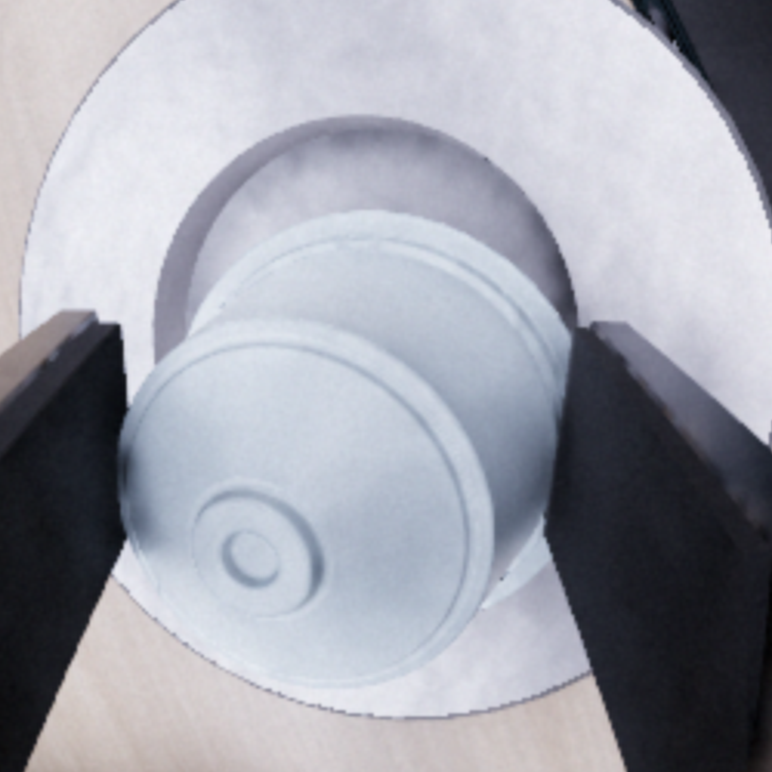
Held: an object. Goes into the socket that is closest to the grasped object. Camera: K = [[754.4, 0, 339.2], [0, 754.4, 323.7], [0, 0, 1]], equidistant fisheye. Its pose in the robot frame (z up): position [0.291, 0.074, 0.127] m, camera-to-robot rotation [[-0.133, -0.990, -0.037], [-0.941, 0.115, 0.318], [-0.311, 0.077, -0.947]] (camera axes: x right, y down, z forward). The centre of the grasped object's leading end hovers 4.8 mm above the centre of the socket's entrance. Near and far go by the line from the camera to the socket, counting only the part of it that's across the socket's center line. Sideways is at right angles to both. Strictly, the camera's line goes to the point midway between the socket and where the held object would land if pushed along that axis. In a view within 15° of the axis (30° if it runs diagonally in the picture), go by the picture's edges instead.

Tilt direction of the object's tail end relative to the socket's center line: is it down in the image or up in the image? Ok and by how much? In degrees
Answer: down, 4.2°

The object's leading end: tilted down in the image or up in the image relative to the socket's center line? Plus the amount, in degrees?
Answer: up, 4.2°

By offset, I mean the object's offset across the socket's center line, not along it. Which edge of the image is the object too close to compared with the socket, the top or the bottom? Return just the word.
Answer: bottom

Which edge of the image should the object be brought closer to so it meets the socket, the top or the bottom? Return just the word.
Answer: top

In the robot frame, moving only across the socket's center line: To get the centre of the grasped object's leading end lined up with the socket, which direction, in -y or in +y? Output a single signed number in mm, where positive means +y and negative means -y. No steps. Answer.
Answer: 3

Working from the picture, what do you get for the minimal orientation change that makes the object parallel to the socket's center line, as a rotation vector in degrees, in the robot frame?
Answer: [2, 5, 0]

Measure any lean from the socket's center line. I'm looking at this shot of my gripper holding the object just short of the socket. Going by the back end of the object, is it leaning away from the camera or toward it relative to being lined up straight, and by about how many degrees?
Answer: Away from the camera, 3.4°

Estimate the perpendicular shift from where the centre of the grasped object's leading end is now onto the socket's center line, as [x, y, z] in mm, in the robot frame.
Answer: [11.0, 3.4, 0.0]

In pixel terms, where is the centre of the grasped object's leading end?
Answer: (373, 431)

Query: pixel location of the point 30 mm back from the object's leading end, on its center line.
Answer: (278, 530)

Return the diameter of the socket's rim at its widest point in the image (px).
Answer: 445 px

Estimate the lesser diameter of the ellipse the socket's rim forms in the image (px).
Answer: 423 px

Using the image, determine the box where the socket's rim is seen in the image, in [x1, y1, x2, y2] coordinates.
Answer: [152, 115, 580, 557]

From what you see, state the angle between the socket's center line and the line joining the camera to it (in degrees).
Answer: 18.5°

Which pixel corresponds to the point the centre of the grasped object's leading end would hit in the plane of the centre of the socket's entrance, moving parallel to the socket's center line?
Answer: (383, 423)

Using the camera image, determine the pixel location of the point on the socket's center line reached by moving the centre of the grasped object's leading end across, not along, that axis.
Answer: (336, 346)
